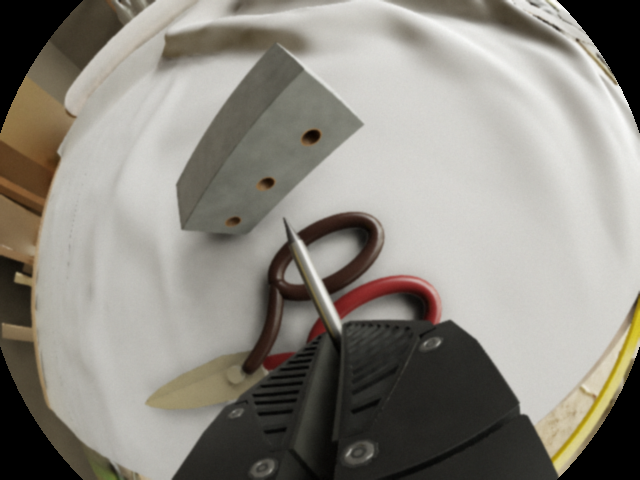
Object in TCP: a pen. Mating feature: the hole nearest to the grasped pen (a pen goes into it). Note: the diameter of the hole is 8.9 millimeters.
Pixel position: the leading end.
(283,216)
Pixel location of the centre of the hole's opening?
(266,184)
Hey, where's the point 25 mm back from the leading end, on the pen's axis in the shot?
(306,266)
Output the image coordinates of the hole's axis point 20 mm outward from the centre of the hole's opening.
(279,216)
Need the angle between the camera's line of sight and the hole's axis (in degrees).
52
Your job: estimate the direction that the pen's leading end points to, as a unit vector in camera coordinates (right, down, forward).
[-0.42, -0.87, 0.26]
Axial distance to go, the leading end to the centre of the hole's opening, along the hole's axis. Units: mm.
21.4 mm
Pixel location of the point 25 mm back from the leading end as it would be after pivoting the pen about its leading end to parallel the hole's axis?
(305,265)
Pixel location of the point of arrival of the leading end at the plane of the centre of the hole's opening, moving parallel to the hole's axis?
(269,182)
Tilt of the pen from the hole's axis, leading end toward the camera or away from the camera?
Toward
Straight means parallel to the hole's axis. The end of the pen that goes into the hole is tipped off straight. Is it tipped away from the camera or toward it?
toward
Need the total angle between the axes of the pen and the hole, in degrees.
5
